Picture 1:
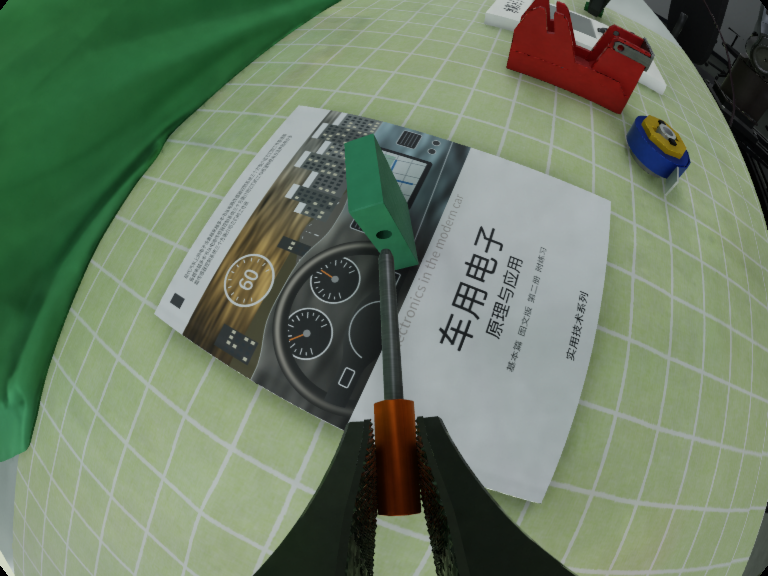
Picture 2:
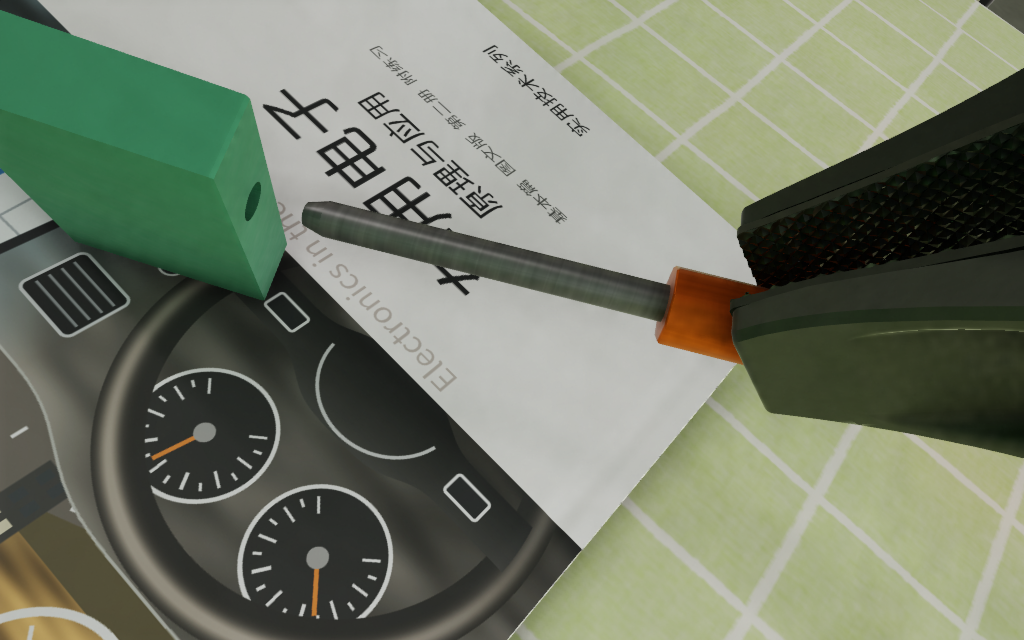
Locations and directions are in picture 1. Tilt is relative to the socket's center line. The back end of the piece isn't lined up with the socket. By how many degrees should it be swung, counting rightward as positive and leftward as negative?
+3.2°
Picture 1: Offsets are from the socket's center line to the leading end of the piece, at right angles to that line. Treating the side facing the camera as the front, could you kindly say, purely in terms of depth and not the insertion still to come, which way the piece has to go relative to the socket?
Toward the back
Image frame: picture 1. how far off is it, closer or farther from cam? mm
closer, 1.7 mm
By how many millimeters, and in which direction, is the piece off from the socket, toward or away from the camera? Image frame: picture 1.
1.7 mm toward the camera
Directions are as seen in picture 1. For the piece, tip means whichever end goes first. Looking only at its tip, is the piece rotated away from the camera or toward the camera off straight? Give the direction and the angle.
Away from the camera, 11.3°
